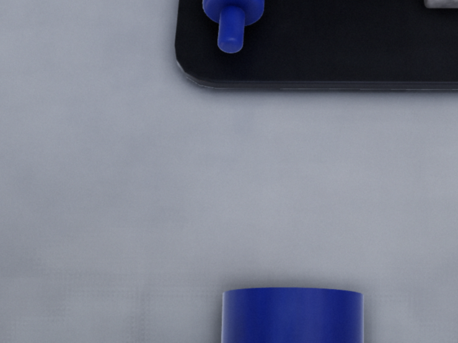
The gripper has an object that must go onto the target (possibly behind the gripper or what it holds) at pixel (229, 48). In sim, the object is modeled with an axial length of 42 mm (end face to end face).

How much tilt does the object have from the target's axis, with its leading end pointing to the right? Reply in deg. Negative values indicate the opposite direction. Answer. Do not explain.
0

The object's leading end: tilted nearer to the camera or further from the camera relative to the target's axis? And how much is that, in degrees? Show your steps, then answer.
If it were straight, the object would be seen about 78° from end-on
It's seen about 85° from end-on
Its tail end leans 85 - 78 = 7° further from the camera, so its leading end points nearer to the camera
=> 7° nearer

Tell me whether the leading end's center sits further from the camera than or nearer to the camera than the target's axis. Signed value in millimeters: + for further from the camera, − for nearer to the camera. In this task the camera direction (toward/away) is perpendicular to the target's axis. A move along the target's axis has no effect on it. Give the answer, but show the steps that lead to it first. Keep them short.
Leading end at (293, 294), target at (229, 48)
Gap along the axis ≈ 42.7 mm
Pushed straight on, it lands at (294, 33)
Its miss has a component of 17.1 px nearer to the camera
Scale that way ≈ 3.31 px/mm
Offset = 17.1 / 3.31 = 5.2 mm
=> -5.2

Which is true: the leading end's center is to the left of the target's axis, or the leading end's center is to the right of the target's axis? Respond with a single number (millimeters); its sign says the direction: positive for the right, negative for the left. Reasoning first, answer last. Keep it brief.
Leading end at (293, 294), target at (229, 48)
Gap along the axis ≈ 42.7 mm
Pushed straight on, it lands at (294, 33)
Its miss has a component of 64.4 px to the right
Scale that way ≈ 5.92 px/mm
Offset = 64.4 / 5.92 = 10.9 mm
=> 10.9

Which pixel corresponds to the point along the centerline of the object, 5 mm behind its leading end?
(292, 333)

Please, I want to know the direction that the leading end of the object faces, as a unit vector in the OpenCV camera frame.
[0.01, -0.93, 0.37]

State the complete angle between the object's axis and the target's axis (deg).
7
